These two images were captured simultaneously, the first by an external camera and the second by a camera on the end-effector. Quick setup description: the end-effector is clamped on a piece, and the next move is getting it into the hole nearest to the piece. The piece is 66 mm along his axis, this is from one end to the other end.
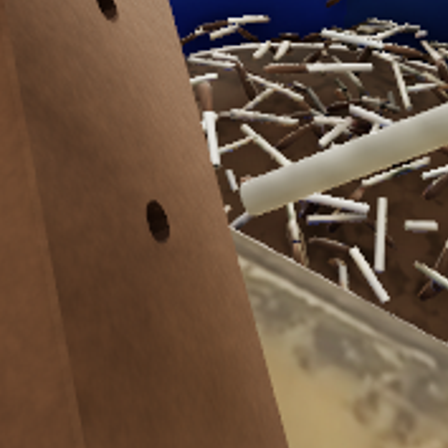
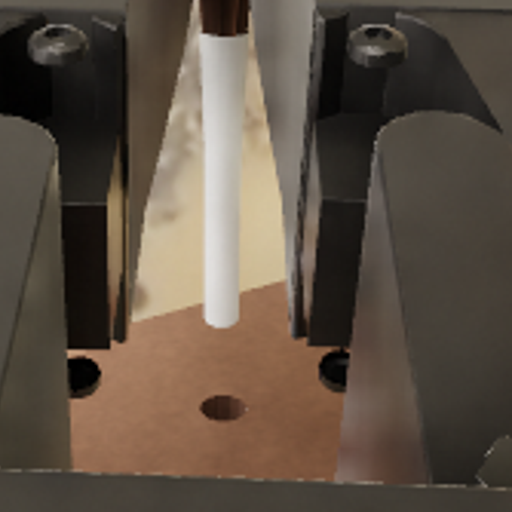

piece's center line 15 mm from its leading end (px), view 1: (352,160)
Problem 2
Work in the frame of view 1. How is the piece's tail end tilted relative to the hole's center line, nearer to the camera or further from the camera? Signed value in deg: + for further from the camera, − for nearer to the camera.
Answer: -2
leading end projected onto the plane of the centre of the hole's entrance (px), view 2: (220,397)
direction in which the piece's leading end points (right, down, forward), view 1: [-0.88, 0.37, 0.28]
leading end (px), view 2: (221,318)
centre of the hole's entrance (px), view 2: (223,408)
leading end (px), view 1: (247,200)
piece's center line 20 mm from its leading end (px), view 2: (222,182)
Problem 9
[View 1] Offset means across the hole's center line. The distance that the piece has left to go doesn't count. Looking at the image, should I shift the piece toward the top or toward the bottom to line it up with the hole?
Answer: Shift it toward the top of the image.
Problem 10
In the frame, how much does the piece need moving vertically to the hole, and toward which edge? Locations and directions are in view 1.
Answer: 1.2 mm, toward the top edge
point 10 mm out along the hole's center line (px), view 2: (224,343)
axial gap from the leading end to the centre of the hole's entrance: 12.3 mm
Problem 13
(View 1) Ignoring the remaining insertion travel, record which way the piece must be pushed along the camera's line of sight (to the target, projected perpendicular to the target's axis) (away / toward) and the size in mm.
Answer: Toward, 2.0 mm
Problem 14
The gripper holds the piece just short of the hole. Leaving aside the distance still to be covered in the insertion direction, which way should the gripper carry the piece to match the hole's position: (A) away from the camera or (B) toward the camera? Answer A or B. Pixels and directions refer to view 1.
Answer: B
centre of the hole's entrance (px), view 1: (158,221)
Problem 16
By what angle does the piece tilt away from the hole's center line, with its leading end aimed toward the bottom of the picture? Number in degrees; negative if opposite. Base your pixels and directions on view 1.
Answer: 1
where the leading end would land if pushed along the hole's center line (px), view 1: (167,228)
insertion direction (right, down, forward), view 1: [-0.90, 0.35, 0.26]
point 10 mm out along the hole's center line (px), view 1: (223,198)
